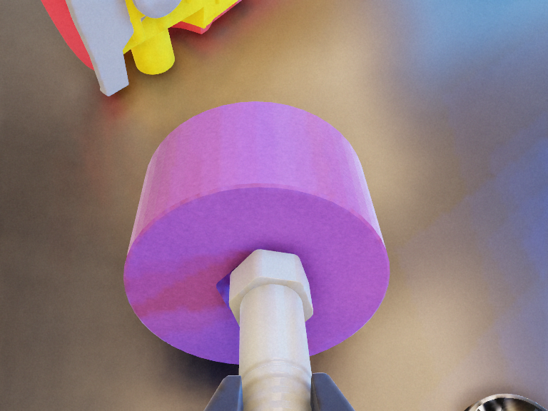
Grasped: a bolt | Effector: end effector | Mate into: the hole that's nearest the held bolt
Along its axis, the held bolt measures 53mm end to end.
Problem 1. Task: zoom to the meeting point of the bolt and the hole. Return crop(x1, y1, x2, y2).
crop(110, 121, 400, 411)
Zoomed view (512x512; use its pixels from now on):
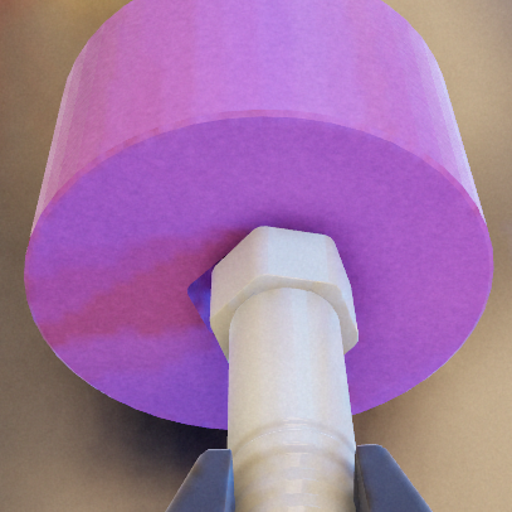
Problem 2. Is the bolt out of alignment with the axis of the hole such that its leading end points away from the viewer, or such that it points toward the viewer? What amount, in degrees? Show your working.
Leading end at x=282, y=280
30 mm back along its center line: x=290, y=439
If it were straight, that would be at x=291, y=463
The difference has a component of 21.7 px toward the viewer
At about 4.7 px/mm, that's 21.7 / 4.7 = 4.6 mm
Its back end leans asin(4.6 / 30) = 9° that way, so its leading end points away from the viewer
Final answer: Away, 9°
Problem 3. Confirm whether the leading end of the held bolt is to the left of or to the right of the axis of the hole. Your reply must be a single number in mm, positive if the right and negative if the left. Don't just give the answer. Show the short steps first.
Leading end at x=282, y=280, hole at x=261, y=297
Gap along the axis ≈ 3.0 mm
Pushed straight in, it lands at x=281, y=265
Its miss has a component of 21.0 px to the right
Scale that way ≈ 6.61 px/mm
Offset = 21.0 / 6.61 = 3.2 mm
Final answer: 3.2
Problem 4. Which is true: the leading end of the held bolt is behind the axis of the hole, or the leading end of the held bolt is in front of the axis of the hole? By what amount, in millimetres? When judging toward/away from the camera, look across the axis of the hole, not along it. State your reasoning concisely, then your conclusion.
Leading end at x=282, y=280, hole at x=261, y=297
Gap along the axis ≈ 3.0 mm
Pushed straight in, it lands at x=281, y=265
Its miss has a component of 30.7 px toward the viewer
Scale that way ≈ 4.51 px/mm
Offset = 30.7 / 4.51 = 6.8 mm
Final answer: In front, 6.8 mm
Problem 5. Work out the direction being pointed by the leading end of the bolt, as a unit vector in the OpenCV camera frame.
[-0.04, -0.51, 0.86]
